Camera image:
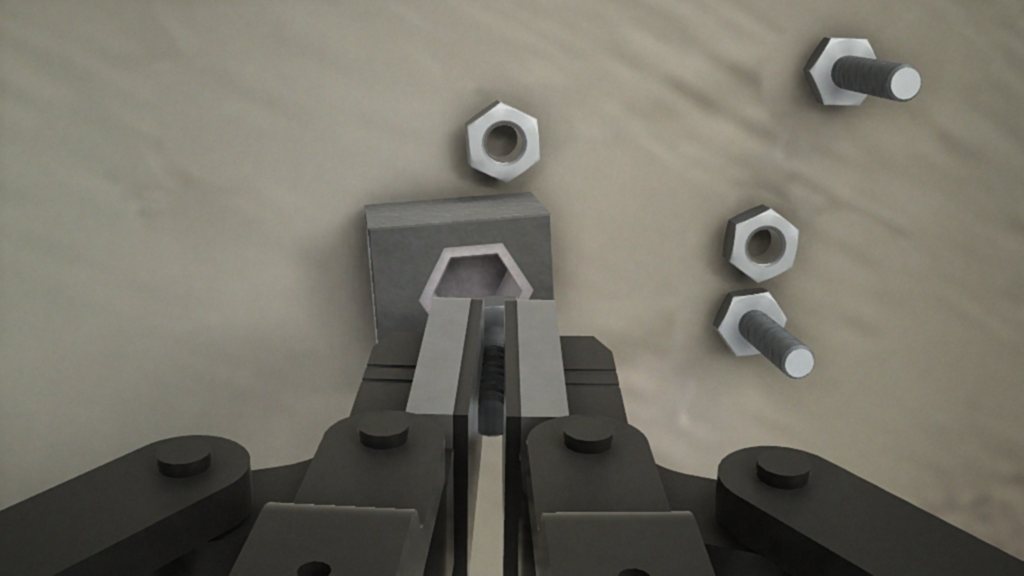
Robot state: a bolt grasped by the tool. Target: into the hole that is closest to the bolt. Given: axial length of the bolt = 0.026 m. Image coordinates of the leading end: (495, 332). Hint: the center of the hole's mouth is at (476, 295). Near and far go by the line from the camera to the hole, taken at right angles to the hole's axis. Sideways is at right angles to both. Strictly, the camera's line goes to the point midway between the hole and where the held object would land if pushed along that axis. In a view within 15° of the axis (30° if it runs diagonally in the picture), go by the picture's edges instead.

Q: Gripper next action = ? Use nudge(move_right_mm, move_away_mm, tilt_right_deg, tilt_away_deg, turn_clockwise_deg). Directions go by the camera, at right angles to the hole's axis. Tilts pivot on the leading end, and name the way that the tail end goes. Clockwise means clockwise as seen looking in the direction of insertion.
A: nudge(-0.2, -0.1, 11, -3, 0)
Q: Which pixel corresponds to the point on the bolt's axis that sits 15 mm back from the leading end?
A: (493, 377)
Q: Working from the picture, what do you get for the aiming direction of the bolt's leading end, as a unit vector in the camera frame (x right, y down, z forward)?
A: [0.01, -0.37, 0.93]
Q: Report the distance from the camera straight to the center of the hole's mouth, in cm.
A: 19.2 cm
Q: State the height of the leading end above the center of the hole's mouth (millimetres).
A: 20.9
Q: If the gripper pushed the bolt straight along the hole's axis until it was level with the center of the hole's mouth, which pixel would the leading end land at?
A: (478, 295)
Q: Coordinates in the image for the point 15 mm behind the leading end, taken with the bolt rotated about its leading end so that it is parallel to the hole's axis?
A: (510, 365)
